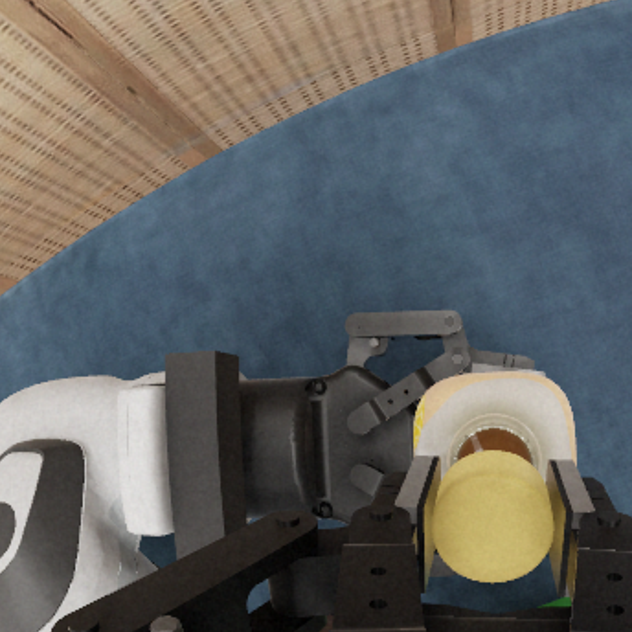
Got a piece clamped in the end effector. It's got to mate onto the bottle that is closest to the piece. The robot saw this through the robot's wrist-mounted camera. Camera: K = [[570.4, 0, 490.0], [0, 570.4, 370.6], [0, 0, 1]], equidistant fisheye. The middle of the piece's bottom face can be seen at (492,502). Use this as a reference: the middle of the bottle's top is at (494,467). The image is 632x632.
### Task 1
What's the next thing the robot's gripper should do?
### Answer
Tilt the piece's rear end 13 deg up in the image, pivoting on its leading end. Move the piece 0.009 m up in the image. Then slide it straight on.

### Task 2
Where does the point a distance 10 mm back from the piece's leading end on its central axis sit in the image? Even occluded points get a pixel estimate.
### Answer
(492,518)

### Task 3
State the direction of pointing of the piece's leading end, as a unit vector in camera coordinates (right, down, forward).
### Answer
[0.00, -0.18, 0.98]

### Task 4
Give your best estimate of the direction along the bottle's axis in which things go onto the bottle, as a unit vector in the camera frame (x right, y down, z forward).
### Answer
[0.01, 0.05, 1.00]

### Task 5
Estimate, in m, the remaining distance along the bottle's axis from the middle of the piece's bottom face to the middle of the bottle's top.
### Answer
Can't tell exactly when looking along the axis: about 0.001 to 0.019 m. A look from the side would help.

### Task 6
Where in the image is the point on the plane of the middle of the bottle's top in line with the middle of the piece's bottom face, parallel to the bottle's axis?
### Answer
(492,498)

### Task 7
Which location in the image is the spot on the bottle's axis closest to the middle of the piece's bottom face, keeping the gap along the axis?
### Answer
(493,471)
